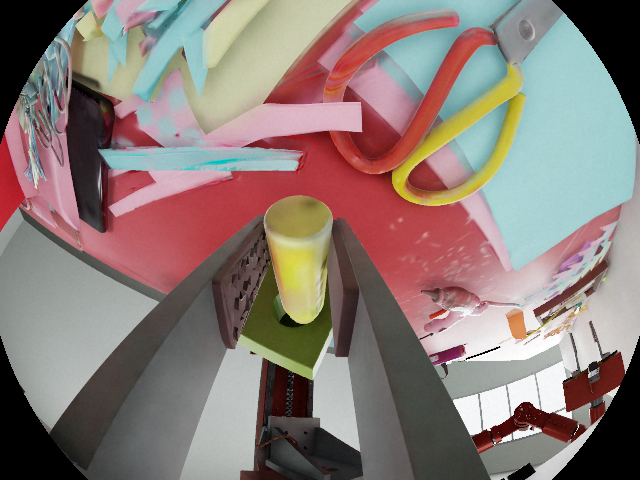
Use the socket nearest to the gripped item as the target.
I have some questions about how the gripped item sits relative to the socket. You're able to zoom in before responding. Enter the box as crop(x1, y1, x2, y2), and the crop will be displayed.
crop(220, 200, 400, 380)
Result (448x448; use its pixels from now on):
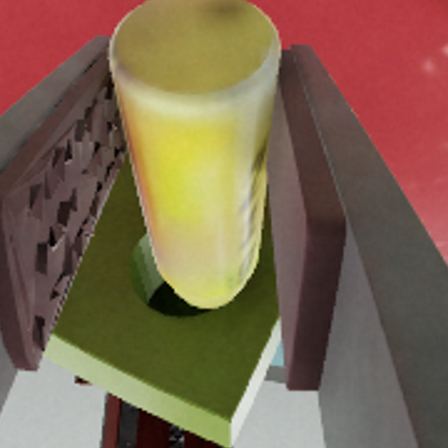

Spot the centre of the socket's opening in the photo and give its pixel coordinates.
(182, 266)

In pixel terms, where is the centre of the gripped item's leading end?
(208, 277)

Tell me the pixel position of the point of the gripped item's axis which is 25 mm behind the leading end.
(205, 232)

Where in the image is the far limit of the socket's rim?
(177, 219)

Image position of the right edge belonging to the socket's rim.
(236, 260)

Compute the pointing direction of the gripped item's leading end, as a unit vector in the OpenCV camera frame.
[-0.03, 0.65, 0.76]

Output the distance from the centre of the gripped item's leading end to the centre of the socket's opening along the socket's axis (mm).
0.4

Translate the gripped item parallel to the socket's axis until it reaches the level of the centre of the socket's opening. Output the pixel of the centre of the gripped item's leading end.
(208, 277)

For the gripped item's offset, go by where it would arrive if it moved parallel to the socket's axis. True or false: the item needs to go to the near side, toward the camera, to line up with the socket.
False

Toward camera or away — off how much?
4.0 mm toward the camera.
